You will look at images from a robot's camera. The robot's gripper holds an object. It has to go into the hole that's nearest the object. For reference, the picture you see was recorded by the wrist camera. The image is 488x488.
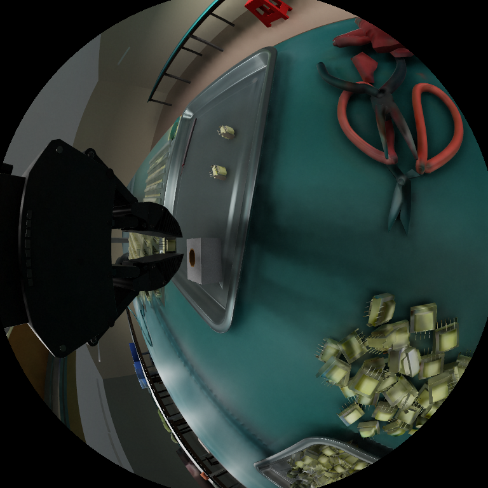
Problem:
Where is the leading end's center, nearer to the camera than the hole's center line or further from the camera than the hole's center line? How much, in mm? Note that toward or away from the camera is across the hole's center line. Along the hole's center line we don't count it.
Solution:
Unclear from this view: probably between 9.0 mm nearer and 4.0 mm further. I'd look again from closer, or from another side.

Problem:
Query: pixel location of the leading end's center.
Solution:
(175, 245)

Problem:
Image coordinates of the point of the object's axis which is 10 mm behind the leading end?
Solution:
(167, 245)

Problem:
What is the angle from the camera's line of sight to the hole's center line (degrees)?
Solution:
66°

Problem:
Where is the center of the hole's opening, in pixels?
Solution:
(192, 257)

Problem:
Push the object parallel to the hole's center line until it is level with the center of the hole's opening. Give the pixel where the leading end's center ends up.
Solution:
(193, 245)

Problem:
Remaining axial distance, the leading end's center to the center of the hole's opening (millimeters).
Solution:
22.9 mm

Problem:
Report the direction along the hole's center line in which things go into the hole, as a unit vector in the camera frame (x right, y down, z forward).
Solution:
[0.75, 0.00, 0.66]
